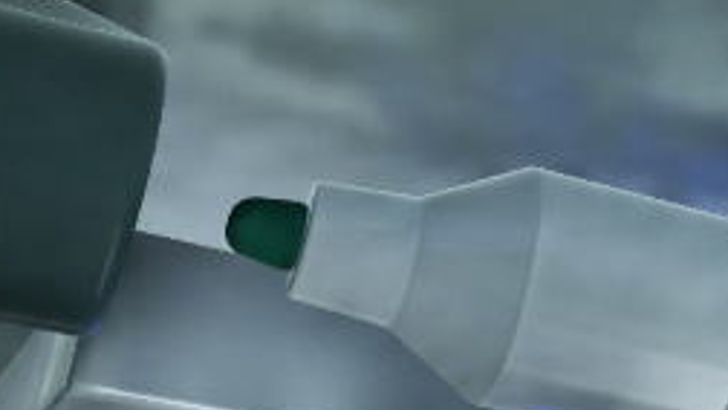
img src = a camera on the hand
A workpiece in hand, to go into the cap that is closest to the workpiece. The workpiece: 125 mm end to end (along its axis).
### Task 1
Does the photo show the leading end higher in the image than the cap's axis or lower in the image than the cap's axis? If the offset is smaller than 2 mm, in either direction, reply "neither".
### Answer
neither
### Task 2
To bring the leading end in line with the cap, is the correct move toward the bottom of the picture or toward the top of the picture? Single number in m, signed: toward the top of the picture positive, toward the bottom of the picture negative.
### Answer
0.0004
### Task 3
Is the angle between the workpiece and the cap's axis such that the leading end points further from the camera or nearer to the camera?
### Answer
further
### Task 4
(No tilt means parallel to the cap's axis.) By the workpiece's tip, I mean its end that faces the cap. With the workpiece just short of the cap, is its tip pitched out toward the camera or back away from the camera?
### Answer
Back away from the camera
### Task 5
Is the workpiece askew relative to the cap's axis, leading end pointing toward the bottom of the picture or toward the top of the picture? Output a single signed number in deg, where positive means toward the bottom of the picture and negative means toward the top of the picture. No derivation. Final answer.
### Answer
0
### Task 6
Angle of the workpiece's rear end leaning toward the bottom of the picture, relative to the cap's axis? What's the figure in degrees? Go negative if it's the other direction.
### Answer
0
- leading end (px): (227, 221)
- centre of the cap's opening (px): (126, 191)
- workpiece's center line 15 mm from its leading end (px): (485, 281)
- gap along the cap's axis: 0.0052 m
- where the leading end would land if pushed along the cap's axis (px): (129, 199)
